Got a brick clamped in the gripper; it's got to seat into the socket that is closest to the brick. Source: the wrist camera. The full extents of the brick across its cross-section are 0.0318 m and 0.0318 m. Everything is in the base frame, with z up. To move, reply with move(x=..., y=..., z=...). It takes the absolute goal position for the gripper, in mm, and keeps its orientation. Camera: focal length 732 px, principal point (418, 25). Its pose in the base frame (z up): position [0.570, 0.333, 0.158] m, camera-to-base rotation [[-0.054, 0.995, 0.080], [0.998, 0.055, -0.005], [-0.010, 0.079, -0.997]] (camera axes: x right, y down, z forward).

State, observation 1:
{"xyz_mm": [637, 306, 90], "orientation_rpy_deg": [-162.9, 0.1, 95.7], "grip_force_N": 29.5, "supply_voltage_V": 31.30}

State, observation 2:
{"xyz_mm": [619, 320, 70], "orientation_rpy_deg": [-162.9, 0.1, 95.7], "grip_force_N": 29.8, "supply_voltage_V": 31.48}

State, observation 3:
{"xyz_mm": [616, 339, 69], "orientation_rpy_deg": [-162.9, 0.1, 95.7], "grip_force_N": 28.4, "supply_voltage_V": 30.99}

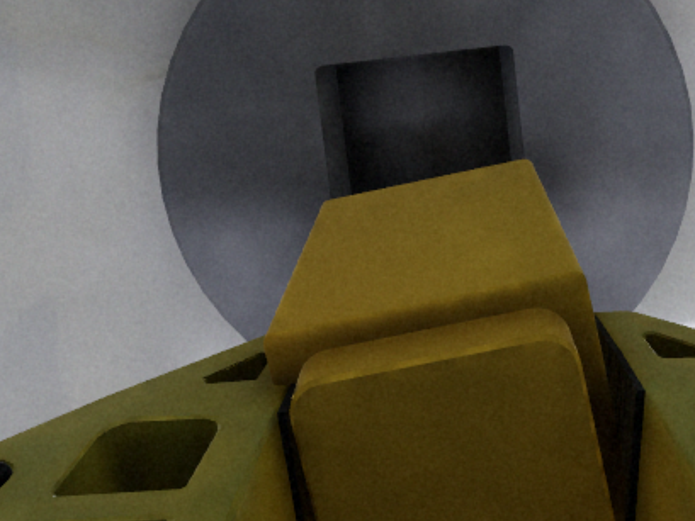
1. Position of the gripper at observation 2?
[619, 320, 70]
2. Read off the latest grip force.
28.4 N
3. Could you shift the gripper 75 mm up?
move(x=616, y=339, z=144)
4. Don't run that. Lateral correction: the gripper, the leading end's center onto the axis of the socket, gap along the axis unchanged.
move(x=601, y=335, z=69)
